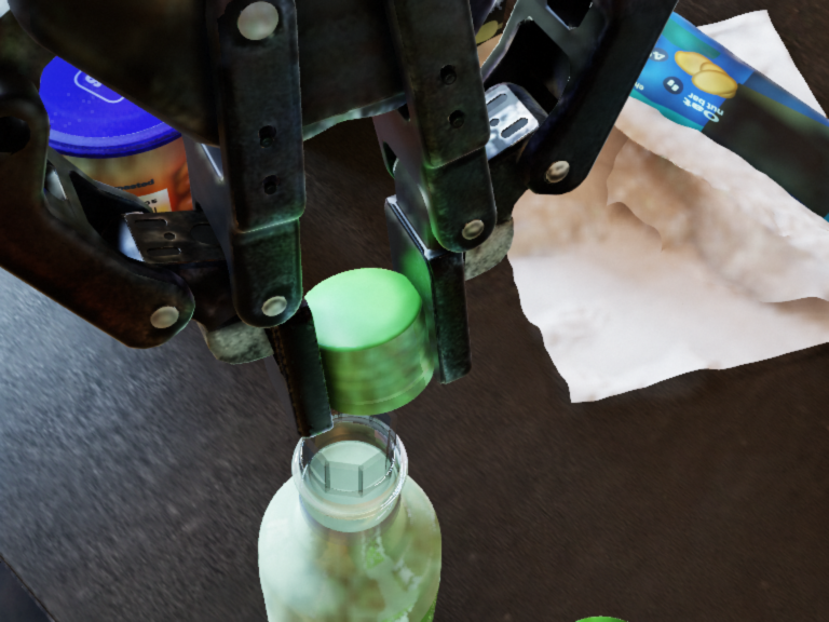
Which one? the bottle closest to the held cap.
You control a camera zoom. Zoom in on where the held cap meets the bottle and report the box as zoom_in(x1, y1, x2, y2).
zoom_in(260, 250, 520, 510)
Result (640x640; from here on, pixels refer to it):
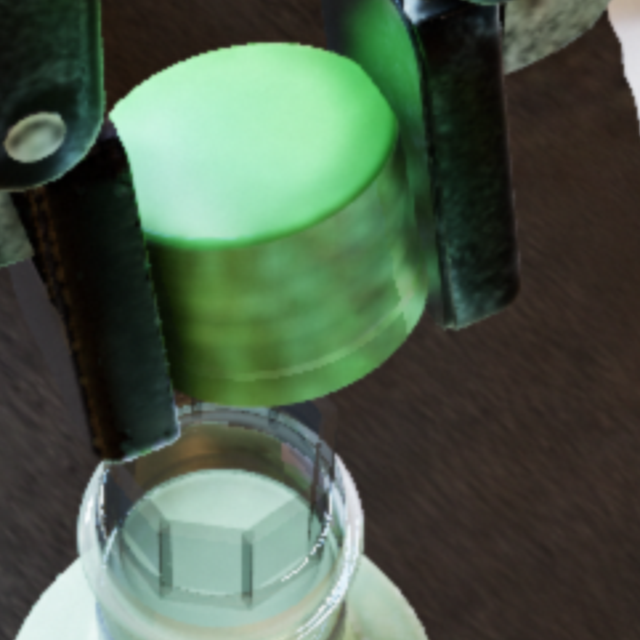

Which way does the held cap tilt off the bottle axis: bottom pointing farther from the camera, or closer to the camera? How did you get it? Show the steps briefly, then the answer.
If it were straight, the held cap would be seen about 30° from end-on
It's seen about 48° from end-on
Its top leans 48 - 30 = 18° farther from the camera, so its bottom points closer to the camera
=> closer

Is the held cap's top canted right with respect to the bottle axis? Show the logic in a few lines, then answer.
Bottom at [278, 299]
10 mm back along its center line: [257, 210]
If it were straight, that would be at [279, 238]
The difference has a component of 22.7 px left
At about 12.29 px/mm, that's 22.7 / 12.29 = 1.8 mm
Its top leans asin(1.8 / 10) = 10° that way, so its bottom points right
=> no

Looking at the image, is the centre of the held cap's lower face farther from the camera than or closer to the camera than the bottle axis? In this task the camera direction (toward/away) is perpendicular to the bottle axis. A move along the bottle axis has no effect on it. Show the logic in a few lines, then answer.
Bottom at [278, 299], bottle at [220, 437]
Gap along the axis ≈ 10.0 mm
Pushed straight on, it lands at [276, 356]
Its miss has a component of 81.7 px farther from the camera
Scale that way ≈ 10.37 px/mm
Offset = 81.7 / 10.37 = 7.9 mm
=> farther

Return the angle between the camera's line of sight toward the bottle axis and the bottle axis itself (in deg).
27°

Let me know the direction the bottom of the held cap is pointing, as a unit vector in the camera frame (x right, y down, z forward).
[0.15, 0.76, 0.64]

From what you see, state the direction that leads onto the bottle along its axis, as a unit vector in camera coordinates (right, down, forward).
[-0.04, 0.54, 0.84]

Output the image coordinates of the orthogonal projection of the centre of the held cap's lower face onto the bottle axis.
[220, 382]
